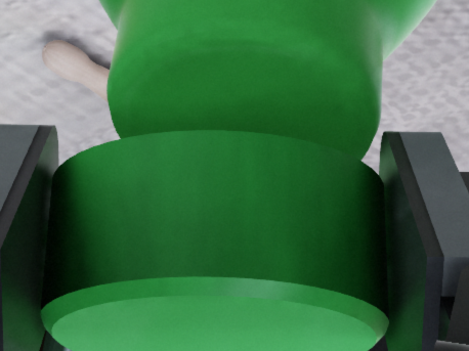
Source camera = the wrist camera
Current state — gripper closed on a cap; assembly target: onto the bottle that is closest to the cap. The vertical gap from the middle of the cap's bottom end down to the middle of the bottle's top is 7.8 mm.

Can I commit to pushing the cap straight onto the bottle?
No. Tilt the cap's tail end 5 degrees left and 14 degrees to the near side, pivoting on its leading end. Shift the cap 0.17 cm right and 0.42 cm to the near side. Then push it straight on.
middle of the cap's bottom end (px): (218, 193)
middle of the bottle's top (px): (241, 122)
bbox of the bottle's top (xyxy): [107, 33, 376, 199]
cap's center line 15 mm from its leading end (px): (214, 317)
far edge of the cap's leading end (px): (209, 243)
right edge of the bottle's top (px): (376, 138)
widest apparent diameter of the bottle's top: 271 px
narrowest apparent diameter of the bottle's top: 164 px
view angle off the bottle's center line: 53 degrees
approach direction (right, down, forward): [0.09, -0.73, 0.67]
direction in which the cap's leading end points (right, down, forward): [0.02, -0.88, 0.47]
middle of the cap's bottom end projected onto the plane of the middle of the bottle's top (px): (224, 140)
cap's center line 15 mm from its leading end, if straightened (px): (204, 303)
